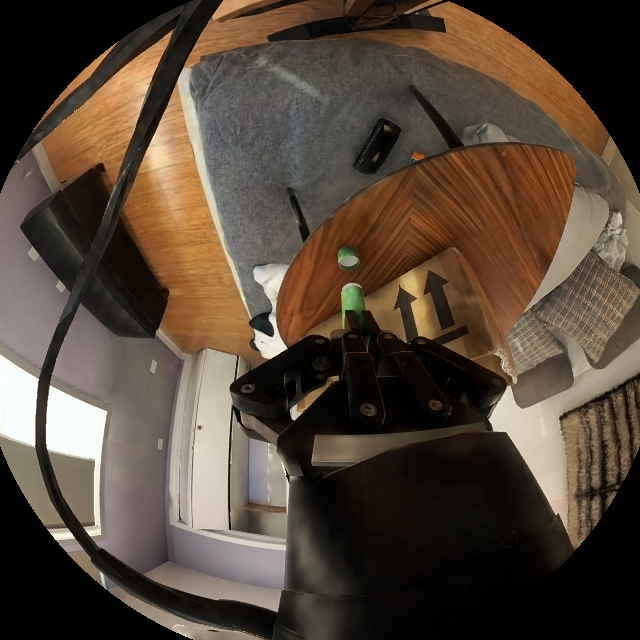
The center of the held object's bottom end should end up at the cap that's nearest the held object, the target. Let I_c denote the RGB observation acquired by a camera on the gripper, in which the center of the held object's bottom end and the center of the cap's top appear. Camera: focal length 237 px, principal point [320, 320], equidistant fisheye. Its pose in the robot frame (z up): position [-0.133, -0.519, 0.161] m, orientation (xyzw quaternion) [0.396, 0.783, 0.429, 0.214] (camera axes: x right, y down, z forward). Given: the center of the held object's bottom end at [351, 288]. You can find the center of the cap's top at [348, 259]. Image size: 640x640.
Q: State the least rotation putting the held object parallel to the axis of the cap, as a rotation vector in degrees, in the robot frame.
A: [0, -1, 0]
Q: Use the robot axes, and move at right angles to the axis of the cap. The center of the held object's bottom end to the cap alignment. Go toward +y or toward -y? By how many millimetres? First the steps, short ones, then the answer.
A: Move to the right ≈ 0.3 mm, along [-0.73, 0.68, 0.00]
Move away from the viewer ≈ -7.5 mm, along [0.68, 0.73, 0.00]
y: 0.3 × 0.68 + -7.5 × 0.73 = -5.3 mm
Answer: -y, 5.3 mm
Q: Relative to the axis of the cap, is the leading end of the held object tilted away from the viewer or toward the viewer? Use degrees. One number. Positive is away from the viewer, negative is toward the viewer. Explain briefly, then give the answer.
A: If it were straight, the held object would be seen about 50° from end-on
It's seen about 51° from end-on
Its tail end leans 51 - 50 = 1° away from the viewer, so its leading end points toward the viewer
Answer: -1
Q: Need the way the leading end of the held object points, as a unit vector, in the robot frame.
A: [-0.02, 0.00, -1.00]
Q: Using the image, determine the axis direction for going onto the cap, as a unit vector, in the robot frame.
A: [0.00, 0.00, -1.00]
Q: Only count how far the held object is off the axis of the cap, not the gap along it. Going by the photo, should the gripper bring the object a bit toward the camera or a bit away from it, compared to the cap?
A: A bit toward the camera, 7.5 mm.
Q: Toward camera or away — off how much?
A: 7.5 mm away from the camera.
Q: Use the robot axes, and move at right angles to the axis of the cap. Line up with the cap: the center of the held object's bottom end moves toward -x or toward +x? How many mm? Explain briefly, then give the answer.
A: Move to the right ≈ 0.3 mm, along [-0.73, 0.68, 0.00]
Move away from the viewer ≈ -7.5 mm, along [0.68, 0.73, 0.00]
x: 0.3 × -0.73 + -7.5 × 0.68 = -5.3 mm
Answer: -x, 5.3 mm
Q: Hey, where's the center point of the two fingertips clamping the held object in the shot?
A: [355, 321]
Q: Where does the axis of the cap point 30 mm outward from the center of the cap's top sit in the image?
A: [351, 285]
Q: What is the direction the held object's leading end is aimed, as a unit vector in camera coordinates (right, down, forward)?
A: [0.00, -0.85, 0.53]
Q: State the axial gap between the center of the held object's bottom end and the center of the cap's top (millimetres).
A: 26.5 mm
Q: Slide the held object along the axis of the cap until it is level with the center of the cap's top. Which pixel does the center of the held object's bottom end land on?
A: [349, 265]
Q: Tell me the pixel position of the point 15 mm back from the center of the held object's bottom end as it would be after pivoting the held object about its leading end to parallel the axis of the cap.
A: [353, 303]
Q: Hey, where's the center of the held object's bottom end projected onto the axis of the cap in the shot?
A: [351, 282]
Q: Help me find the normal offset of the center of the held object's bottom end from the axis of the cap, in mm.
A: 7.5 mm
